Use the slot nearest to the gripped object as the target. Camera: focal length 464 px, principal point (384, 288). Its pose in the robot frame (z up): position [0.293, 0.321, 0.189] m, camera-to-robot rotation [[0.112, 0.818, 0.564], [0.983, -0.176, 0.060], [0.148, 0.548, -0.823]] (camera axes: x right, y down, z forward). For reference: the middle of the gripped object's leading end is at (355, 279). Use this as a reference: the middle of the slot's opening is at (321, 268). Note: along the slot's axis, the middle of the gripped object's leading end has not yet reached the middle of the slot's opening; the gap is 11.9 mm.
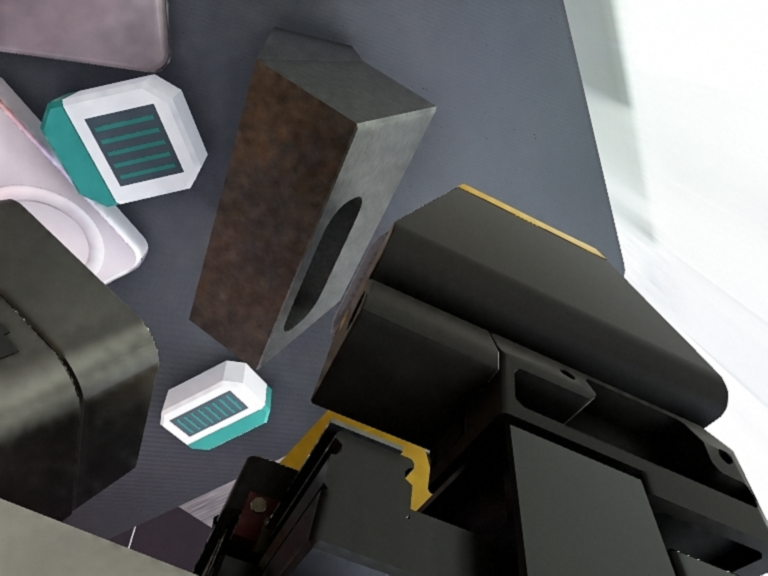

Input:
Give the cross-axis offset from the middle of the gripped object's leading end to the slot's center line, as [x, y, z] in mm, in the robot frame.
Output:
[3.2, -2.2, -0.1]
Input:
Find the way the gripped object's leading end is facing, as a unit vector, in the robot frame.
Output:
[-0.47, -0.67, -0.57]
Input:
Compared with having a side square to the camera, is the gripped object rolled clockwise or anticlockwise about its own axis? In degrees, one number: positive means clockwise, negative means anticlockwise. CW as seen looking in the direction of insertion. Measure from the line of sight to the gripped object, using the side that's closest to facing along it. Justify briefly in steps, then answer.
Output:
Across its leading end, its midline runs from (334, 321) to (380, 230)
Square to the camera, that would run from (318, 329) to (392, 230)
So it's rolled about 36° anticlockwise
So: -36
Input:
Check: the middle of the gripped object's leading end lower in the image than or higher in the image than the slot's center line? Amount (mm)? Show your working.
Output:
Leading end at (355, 279), slot at (321, 268)
Gap along the axis ≈ 11.9 mm
Pushed straight in, it lands at (326, 259)
Its miss has a component of 10.3 px toward the top of the picture
Scale that way ≈ 3.04 px/mm
Offset = 10.3 / 3.04 = 3.4 mm
So: higher, 3.4 mm
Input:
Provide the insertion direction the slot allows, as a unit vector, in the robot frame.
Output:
[-0.47, -0.69, -0.55]
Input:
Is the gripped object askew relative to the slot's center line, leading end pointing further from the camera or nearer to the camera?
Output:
further
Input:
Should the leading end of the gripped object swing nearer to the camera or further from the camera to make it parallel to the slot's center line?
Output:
nearer
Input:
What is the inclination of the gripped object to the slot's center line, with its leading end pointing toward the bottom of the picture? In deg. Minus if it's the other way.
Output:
-1
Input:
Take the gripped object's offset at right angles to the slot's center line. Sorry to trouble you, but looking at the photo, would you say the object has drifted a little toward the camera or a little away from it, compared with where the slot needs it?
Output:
toward
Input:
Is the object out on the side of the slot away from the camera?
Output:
No
